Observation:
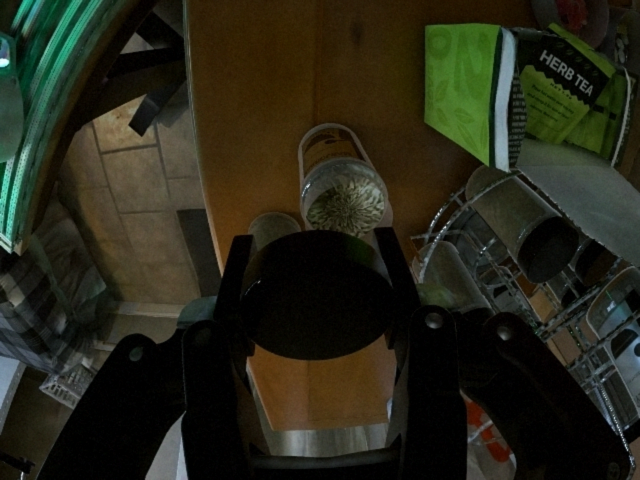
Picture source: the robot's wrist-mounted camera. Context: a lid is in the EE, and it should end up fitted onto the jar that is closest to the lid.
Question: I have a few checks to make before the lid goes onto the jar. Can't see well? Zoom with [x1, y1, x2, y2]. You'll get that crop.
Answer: [140, 130, 470, 460]
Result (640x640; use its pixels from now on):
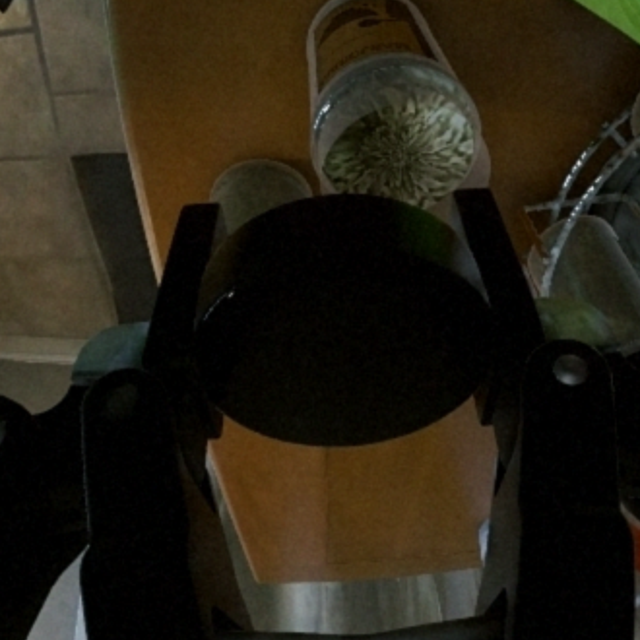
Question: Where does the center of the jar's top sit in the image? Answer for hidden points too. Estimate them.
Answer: (399, 155)
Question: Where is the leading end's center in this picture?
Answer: (341, 309)
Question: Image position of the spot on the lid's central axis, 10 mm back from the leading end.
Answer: (345, 358)
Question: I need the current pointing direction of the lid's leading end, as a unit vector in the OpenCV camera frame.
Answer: [-0.07, -0.59, 0.80]
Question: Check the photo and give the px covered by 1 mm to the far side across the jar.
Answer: 3.4
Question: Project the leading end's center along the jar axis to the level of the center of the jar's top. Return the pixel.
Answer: (325, 131)
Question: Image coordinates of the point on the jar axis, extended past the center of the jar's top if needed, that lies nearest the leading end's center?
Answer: (447, 332)
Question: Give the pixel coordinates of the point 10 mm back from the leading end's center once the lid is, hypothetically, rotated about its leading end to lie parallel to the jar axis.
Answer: (345, 359)
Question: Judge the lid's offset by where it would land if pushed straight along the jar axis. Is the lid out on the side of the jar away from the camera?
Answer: No
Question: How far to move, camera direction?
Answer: 10.5 mm away from the camera.
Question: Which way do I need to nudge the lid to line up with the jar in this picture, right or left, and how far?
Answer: Right, 16.4 mm
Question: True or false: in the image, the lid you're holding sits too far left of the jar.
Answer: True
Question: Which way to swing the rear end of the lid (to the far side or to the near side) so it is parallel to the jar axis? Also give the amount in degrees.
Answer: 1° to the far side
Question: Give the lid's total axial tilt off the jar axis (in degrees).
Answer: 1
